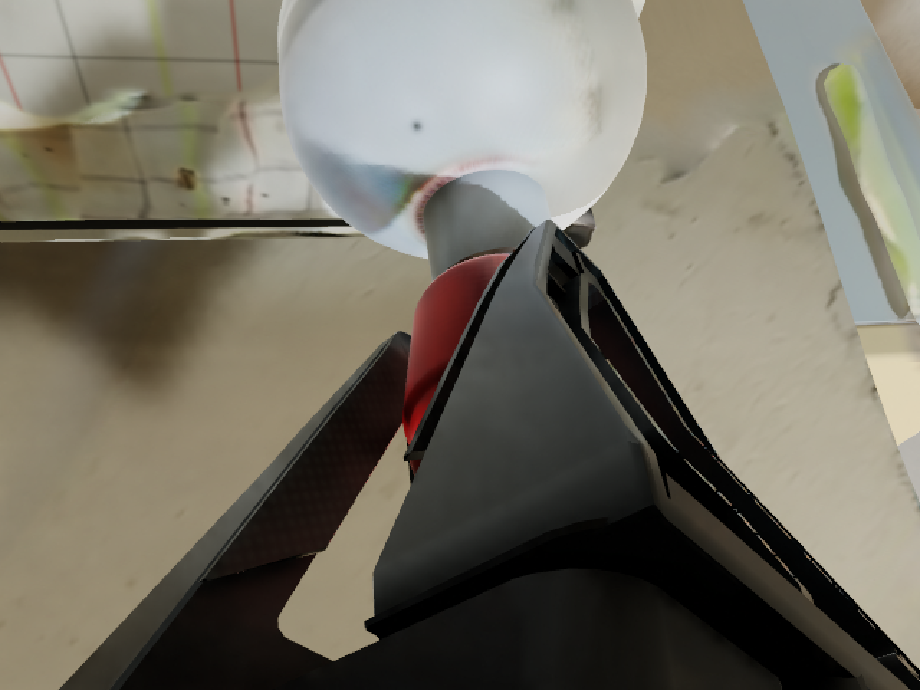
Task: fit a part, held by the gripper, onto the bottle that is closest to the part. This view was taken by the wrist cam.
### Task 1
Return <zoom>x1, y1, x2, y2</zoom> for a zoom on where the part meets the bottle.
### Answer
<zoom>310, 160, 610, 460</zoom>
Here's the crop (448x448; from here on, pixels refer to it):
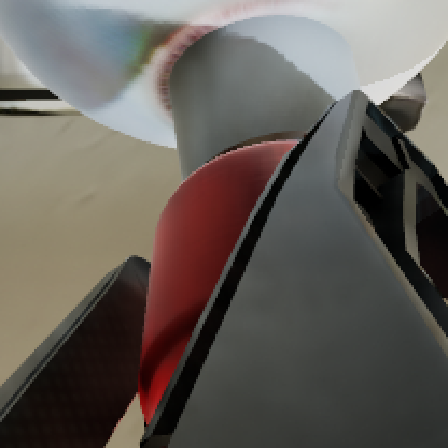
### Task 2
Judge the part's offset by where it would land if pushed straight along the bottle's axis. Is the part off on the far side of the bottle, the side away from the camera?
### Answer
No
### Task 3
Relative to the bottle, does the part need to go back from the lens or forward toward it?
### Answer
Back from the lens, 7.2 mm.
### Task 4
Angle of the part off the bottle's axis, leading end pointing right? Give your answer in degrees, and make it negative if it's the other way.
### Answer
6
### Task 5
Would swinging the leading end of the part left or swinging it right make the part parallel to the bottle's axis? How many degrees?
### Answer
Left, 6°
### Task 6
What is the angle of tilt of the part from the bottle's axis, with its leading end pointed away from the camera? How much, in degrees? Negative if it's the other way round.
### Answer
20
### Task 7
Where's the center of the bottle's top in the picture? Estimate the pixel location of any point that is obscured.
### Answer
x=282, y=189
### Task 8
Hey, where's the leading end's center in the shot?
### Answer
x=289, y=243
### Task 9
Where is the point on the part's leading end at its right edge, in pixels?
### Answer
x=425, y=227
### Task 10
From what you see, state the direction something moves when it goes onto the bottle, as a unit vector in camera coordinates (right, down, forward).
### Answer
[-0.13, -0.87, 0.48]
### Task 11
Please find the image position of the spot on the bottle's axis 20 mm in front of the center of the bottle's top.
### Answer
x=312, y=346
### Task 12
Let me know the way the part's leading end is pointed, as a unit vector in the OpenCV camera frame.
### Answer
[0.03, -0.67, 0.74]
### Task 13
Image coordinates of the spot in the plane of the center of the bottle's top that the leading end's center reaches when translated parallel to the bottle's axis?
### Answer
x=273, y=155
